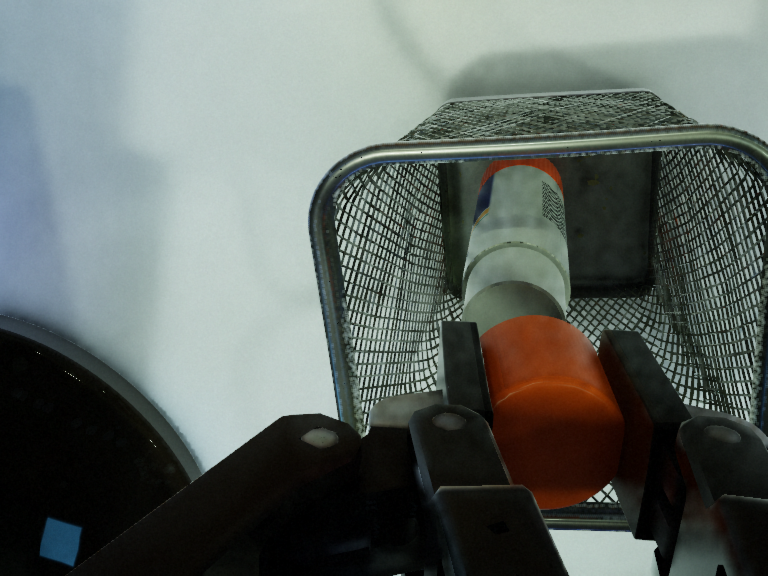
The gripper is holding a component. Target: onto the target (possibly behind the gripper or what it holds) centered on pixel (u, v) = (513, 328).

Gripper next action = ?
Swing the component's rear end 8° left and 2° to the far side, pivoting on its leading end. Shift the component 4.0 mm left and 3.1 mm to the far side. Then guide it straight on.
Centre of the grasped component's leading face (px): (530, 377)
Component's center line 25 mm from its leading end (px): (549, 447)
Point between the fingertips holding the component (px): (531, 372)
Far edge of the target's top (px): (511, 373)
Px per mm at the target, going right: 4.4
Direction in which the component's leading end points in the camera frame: [0.03, -0.39, 0.92]
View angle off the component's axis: 30°
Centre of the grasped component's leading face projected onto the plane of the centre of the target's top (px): (531, 316)
